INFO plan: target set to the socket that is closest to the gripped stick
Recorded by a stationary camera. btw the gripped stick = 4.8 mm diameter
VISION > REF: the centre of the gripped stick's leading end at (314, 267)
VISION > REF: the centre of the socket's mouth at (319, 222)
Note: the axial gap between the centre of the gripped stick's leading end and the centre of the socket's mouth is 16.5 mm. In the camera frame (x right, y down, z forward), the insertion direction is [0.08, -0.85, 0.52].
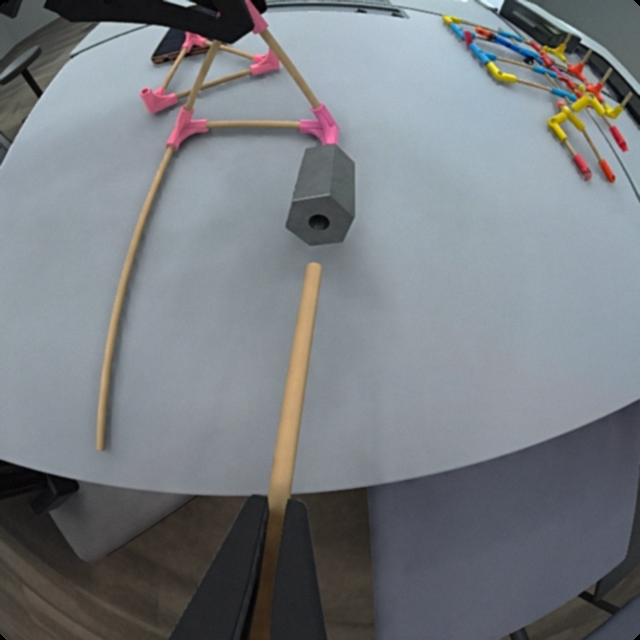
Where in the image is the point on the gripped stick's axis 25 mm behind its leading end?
(302, 343)
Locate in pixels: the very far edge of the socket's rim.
(318, 230)
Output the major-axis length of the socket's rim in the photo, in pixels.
21
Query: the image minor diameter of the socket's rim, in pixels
16
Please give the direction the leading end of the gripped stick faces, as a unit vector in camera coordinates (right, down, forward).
[0.11, -0.84, 0.52]
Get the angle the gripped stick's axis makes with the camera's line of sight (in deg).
49
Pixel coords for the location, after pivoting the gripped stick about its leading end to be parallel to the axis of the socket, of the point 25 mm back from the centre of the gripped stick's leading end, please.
(305, 343)
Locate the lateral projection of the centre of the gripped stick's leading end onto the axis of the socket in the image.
(314, 259)
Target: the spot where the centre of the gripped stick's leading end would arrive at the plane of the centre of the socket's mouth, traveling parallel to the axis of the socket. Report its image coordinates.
(319, 229)
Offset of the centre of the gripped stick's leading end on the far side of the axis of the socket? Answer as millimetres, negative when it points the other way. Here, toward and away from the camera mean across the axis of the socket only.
3
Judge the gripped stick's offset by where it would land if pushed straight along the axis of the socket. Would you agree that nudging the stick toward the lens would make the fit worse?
No
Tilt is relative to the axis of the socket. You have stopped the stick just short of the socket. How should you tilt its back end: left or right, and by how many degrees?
Right, 2°
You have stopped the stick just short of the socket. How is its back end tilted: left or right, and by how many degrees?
Left, 2°
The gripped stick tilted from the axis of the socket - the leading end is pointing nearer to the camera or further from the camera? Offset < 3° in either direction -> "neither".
neither
